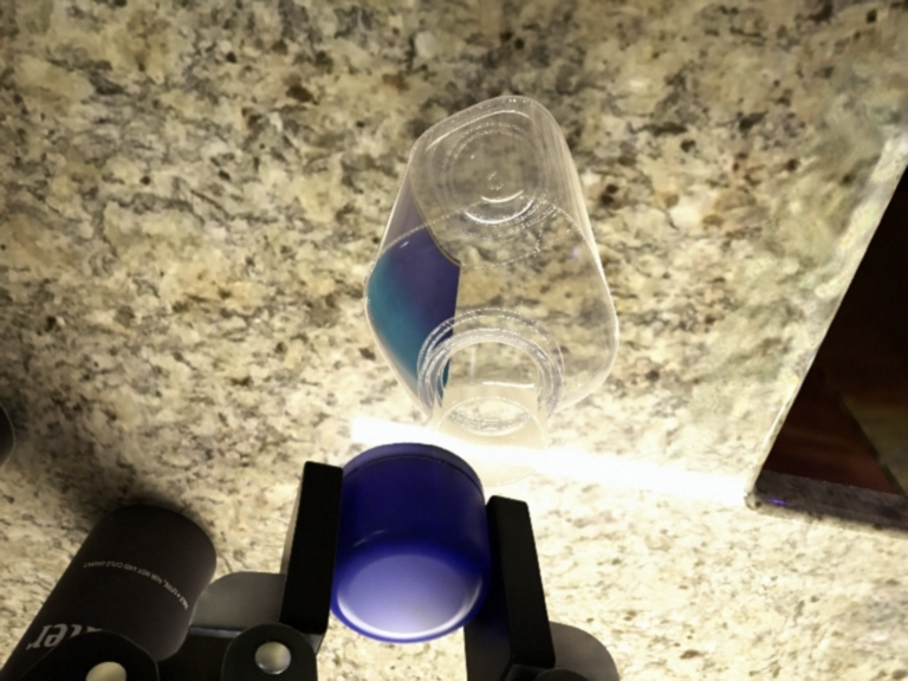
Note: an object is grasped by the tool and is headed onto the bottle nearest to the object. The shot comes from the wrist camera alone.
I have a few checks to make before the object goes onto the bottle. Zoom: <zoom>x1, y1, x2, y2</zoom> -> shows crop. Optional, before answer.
<zoom>210, 291, 600, 681</zoom>
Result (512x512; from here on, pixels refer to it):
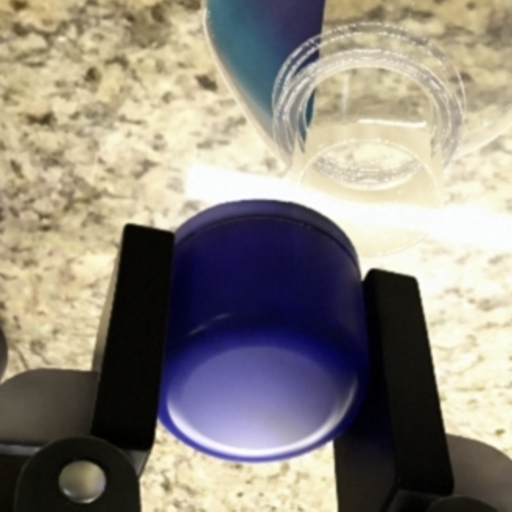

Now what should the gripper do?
Swing the object's rear end 6.0° to the left, pivoting on its leading end. Shift the object 15.6 mm to the right and 5.4 mm toward the viewer. Then push it straight on.
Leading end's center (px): [258, 276]
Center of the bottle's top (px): [366, 198]
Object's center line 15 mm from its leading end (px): [258, 351]
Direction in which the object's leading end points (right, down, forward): [-0.05, -0.51, 0.86]
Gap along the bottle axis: 14.5 mm
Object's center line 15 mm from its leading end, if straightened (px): [247, 351]
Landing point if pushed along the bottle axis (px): [268, 215]
